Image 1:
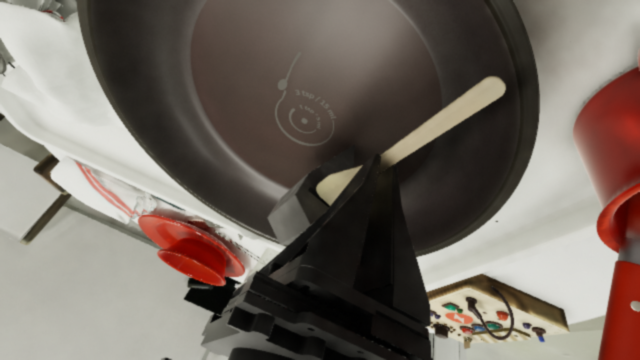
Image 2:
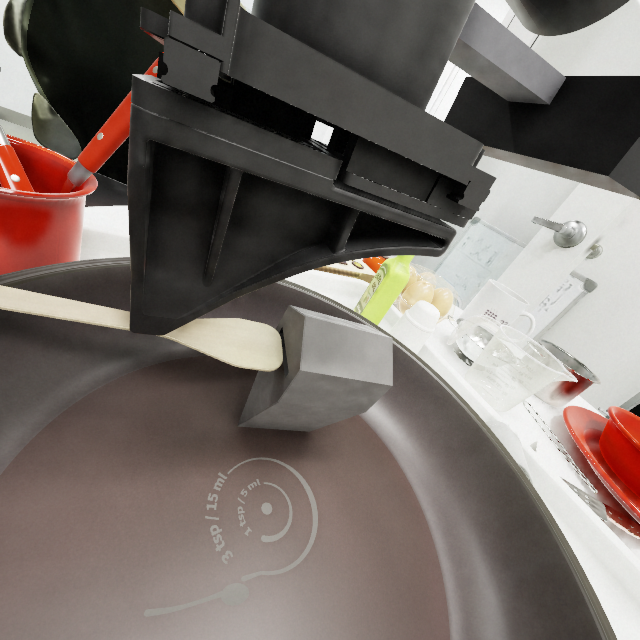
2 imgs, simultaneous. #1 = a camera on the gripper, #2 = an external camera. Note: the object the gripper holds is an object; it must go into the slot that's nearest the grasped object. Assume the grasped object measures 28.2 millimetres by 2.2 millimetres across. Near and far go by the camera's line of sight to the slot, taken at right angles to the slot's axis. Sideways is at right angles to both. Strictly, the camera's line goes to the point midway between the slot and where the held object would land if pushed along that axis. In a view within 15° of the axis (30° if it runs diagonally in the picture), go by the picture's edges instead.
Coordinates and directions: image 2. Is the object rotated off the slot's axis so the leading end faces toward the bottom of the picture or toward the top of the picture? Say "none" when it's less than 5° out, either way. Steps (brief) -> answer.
Leading end at [281, 349]
50 mm back along its center line: [173, 329]
If it were straight, that would be at [174, 328]
The difference has a component of 1.1 px toward the bottom of the picture
At about 2.35 px/mm, that's 1.1 / 2.35 = 0.5 mm
Its rear end leans asin(0.5 / 50) = 1° that way, so its leading end points toward the top of the picture
Answer: none

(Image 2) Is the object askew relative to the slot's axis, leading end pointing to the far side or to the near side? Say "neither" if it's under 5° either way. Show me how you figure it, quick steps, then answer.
If it were straight, the object would be seen about 69° from end-on
It's seen about 69° from end-on
Its rear end leans 69 - 69 = 0°
Answer: neither

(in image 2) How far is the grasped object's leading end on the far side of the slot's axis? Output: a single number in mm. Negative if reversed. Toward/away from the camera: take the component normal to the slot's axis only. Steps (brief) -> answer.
Image 2: leading end at [281, 349], slot at [283, 350]
Image 1: leading end at [326, 201], slot at [324, 201]
Let g be the gap along the axis, d the offset away from image 2's camera, and s the offset downward in image 2
s ≈ -0.5 mm
In image 2 it looks 1.0 mm out along the axis: 0.93 g + 0.36 d = 1.0
In image 1 it looks 0.9 mm out along the axis: 0.64 g + 0.71 d + 0.29 s = 0.9
Solving: g = 0.8 mm, d = 0.8 mm
Answer: 0.8

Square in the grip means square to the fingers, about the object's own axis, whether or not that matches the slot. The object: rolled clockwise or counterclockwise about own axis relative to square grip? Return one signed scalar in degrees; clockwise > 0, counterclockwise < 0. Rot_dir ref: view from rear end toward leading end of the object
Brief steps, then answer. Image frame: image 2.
Across its leading end, its midline runs from [280, 334] to [283, 366]
Square in the fingers, that would run from [278, 336] to [285, 363]
So it's rolled about 12° clockwise
Answer: 12

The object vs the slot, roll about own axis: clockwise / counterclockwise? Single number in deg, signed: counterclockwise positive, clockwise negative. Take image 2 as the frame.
-4
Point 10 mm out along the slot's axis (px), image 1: [332, 196]
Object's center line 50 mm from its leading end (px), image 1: [370, 171]
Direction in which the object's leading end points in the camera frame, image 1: [-0.52, 0.43, 0.74]
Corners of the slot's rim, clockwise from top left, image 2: [282, 326], [288, 372], [285, 378], [279, 332]
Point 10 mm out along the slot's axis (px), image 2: [264, 347]
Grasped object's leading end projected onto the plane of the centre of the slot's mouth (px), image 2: [283, 349]
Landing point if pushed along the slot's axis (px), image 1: [325, 201]
